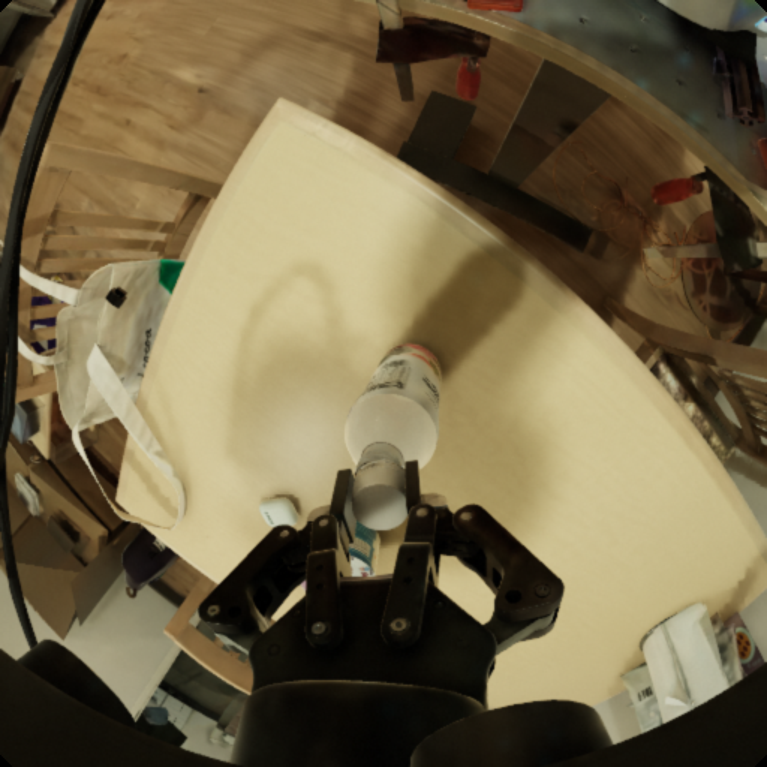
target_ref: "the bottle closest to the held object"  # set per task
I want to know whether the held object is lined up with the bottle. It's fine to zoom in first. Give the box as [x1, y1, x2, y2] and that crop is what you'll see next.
[310, 400, 460, 550]
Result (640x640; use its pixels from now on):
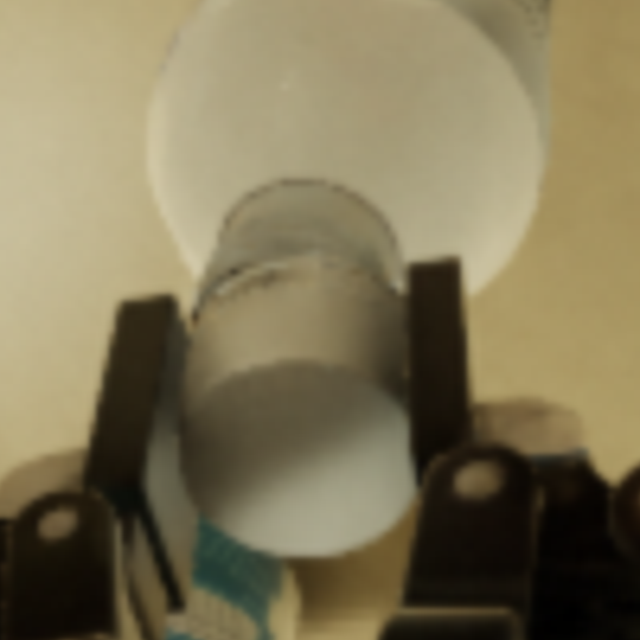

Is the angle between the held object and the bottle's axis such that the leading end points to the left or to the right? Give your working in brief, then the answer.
Leading end at [310, 363]
20 mm back along its center line: [300, 449]
If it were straight, that would be at [283, 456]
The difference has a component of 14.6 px to the right
At about 8.38 px/mm, that's 14.6 / 8.38 = 1.7 mm
Its tail end leans asin(1.7 / 20) = 5° that way, so its leading end points to the left
Answer: left

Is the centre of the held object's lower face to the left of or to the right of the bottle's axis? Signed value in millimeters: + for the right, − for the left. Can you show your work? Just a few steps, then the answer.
Leading end at [310, 363], bottle at [282, 341]
Gap along the axis ≈ 3.4 mm
Pushed straight on, it lands at [314, 349]
Its miss has a component of 32.6 px to the right
Scale that way ≈ 7.57 px/mm
Offset = 32.6 / 7.57 = 4.3 mm
Answer: 4.3

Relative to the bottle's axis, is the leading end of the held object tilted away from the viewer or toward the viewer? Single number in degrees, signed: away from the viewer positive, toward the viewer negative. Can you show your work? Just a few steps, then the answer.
If it were straight, the held object would be seen about 36° from end-on
It's seen about 31° from end-on
Its tail end leans 36 - 31 = 5° toward the viewer, so its leading end points away from the viewer
Answer: 5
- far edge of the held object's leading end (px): [280, 460]
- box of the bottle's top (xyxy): [190, 261, 376, 416]
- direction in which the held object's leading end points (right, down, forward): [0.05, -0.26, 0.96]
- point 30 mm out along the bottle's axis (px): [236, 482]
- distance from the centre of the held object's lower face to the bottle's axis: 4.3 mm
